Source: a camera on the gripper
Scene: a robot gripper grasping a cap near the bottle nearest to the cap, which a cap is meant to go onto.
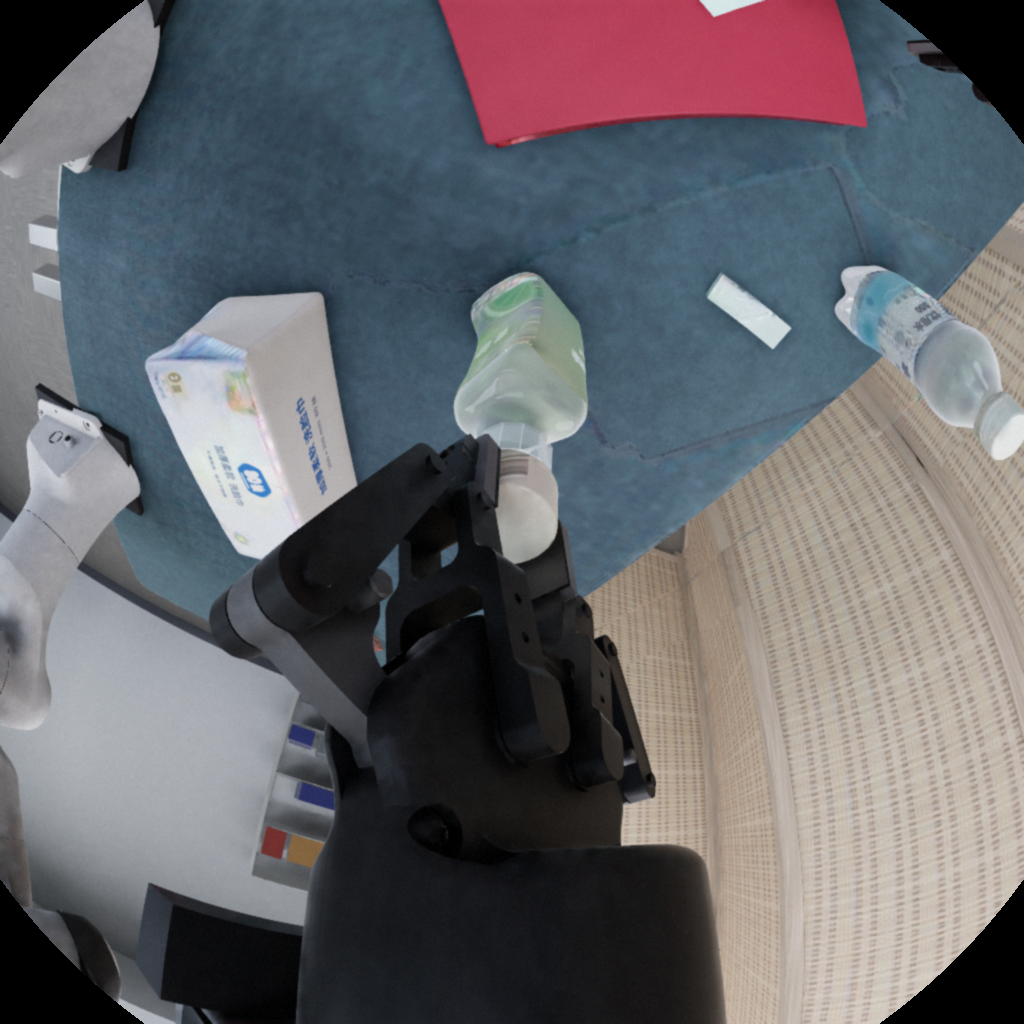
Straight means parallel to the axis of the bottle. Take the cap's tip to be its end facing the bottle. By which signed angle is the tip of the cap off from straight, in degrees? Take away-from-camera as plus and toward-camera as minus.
+9°
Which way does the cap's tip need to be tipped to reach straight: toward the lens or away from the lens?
Toward the lens, by 9°.
